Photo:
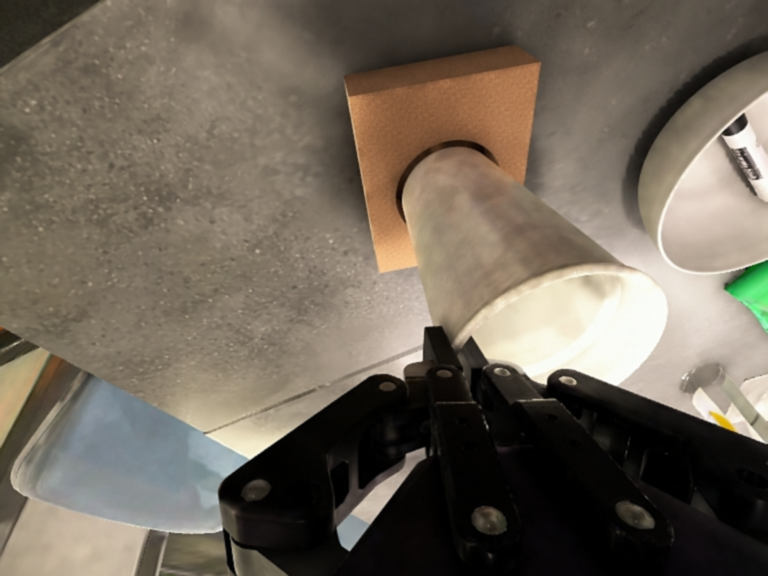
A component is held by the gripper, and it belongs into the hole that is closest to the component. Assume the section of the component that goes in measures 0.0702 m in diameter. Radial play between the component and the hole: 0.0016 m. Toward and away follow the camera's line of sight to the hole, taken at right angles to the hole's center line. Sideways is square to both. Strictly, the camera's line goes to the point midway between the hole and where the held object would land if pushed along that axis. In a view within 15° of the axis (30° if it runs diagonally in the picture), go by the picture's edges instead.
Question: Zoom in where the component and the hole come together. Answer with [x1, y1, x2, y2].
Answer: [200, 0, 660, 460]
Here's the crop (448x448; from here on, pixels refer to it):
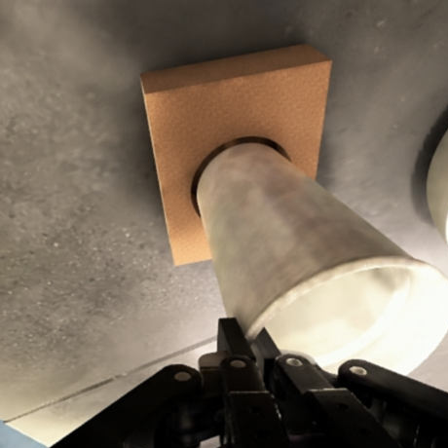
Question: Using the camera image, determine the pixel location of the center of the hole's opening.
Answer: x=242, y=187
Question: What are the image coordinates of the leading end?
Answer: x=242, y=188
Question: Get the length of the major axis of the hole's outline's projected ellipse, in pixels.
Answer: 108 px
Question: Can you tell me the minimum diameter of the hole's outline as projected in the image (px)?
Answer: 87 px
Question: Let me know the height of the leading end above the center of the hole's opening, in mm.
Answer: 2 mm
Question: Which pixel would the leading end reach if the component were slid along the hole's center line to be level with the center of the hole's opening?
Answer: x=241, y=186
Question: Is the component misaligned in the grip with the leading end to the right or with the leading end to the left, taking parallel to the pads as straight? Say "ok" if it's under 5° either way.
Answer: left
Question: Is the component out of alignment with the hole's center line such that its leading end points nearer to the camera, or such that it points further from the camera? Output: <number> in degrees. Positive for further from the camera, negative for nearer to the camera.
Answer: 3
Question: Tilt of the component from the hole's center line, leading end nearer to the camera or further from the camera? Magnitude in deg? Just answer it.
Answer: further, 3°
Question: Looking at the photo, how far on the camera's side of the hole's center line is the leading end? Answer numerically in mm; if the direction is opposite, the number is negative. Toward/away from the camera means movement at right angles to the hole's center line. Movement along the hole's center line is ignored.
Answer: 1
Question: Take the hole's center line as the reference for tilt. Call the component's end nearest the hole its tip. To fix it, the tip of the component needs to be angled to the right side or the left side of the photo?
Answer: It needs to be angled to the right side.
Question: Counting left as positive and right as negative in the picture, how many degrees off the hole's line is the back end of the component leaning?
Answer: -3°
